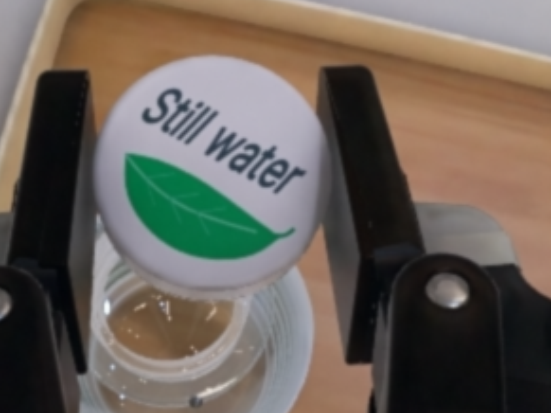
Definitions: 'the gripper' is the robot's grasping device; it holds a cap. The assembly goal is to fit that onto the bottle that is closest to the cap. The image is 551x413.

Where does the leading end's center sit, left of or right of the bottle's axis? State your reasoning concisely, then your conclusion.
Leading end at (210, 189), bottle at (166, 288)
Gap along the axis ≈ 5.6 mm
Pushed straight on, it lands at (209, 198)
Its miss has a component of 42.2 px right
Scale that way ≈ 6.68 px/mm
Offset = 42.2 / 6.68 = 6.3 mm
So: Right
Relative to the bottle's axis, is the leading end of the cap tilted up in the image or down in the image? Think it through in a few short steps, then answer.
Leading end at (210, 189)
10 mm back along its center line: (211, 176)
If it were straight, that would be at (212, 171)
The difference has a component of 4.9 px down in the image
At about 7.13 px/mm, that's 4.9 / 7.13 = 0.7 mm
Its top leans asin(0.7 / 10) = 4° that way, so its leading end points up in the image
So: Up
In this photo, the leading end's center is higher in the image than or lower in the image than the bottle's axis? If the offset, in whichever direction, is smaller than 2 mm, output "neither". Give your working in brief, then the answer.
Leading end at (210, 189), bottle at (166, 288)
Gap along the axis ≈ 5.6 mm
Pushed straight on, it lands at (209, 198)
Its miss has a component of 90.2 px up in the image
Scale that way ≈ 6.55 px/mm
Offset = 90.2 / 6.55 = 13.8 mm
So: Higher
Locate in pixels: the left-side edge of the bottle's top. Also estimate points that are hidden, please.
(80, 285)
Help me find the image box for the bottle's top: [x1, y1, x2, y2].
[80, 204, 252, 373]
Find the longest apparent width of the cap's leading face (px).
224 px
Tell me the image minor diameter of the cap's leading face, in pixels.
219 px
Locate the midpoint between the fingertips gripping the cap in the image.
(207, 120)
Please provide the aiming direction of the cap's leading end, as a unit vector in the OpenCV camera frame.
[-0.07, 0.27, 0.96]
